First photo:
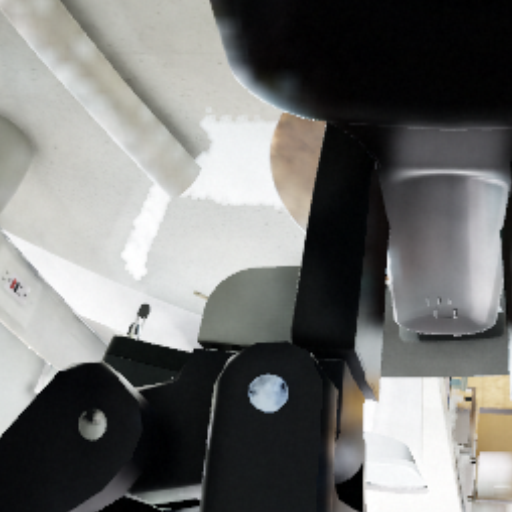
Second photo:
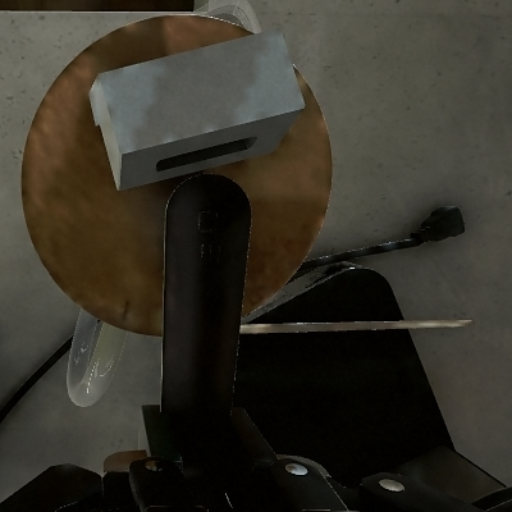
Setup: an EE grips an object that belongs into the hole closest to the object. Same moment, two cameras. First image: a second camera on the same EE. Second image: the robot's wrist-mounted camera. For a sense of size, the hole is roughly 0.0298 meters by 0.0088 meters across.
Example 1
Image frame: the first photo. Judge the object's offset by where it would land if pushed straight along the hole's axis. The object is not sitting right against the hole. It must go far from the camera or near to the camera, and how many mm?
Far from the camera, by 0.8 mm.
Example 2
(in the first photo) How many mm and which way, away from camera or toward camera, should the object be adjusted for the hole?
0.8 mm away from the camera.
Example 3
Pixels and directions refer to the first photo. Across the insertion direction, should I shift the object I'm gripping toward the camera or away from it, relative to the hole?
I should shift it away from the camera.
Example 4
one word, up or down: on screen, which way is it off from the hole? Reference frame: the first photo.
down
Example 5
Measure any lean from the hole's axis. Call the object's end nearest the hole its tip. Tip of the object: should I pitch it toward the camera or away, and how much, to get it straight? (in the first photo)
Toward, 15°
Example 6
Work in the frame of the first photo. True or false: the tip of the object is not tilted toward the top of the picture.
True
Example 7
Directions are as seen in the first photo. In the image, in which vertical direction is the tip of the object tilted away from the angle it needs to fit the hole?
Down
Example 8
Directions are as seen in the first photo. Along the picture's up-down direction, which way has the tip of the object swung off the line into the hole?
Downward
